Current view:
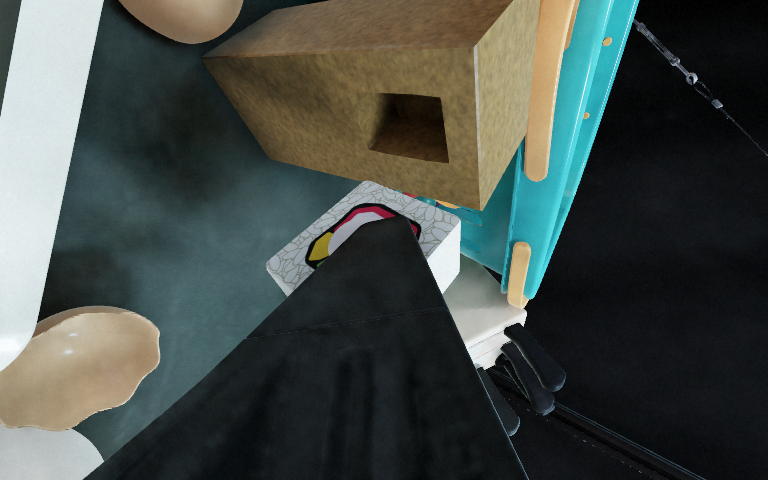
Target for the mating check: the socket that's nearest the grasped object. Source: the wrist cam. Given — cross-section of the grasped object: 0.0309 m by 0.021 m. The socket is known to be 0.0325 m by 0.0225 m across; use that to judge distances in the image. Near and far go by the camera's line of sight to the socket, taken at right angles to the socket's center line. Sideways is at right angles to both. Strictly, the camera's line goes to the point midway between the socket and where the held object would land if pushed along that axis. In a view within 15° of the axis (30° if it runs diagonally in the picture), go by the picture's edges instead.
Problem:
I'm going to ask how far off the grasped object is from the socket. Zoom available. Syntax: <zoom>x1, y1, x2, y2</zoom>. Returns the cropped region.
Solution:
<zoom>280, 0, 640, 360</zoom>
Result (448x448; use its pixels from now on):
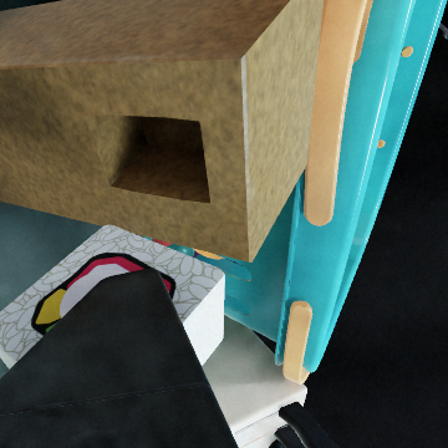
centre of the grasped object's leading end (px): [166, 278]
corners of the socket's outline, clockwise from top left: [83, 113], [199, 119], [210, 205], [110, 187]
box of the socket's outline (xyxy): [83, 113, 210, 205]
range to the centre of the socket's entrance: 10.1 cm
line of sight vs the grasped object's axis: 59 deg
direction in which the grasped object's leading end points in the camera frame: [0.64, -0.64, 0.43]
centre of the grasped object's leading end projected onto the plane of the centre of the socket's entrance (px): [215, 206]

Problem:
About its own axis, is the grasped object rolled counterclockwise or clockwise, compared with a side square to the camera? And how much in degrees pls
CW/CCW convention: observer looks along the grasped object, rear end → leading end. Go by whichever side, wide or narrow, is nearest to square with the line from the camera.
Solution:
counterclockwise, 34 deg

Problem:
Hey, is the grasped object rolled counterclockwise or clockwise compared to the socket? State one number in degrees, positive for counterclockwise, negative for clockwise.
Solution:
-3

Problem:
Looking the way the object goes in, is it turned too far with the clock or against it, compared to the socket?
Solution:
With it

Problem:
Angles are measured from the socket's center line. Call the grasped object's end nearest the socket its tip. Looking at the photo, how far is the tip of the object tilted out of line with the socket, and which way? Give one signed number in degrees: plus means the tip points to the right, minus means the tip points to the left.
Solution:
9°

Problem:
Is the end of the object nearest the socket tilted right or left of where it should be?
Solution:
right
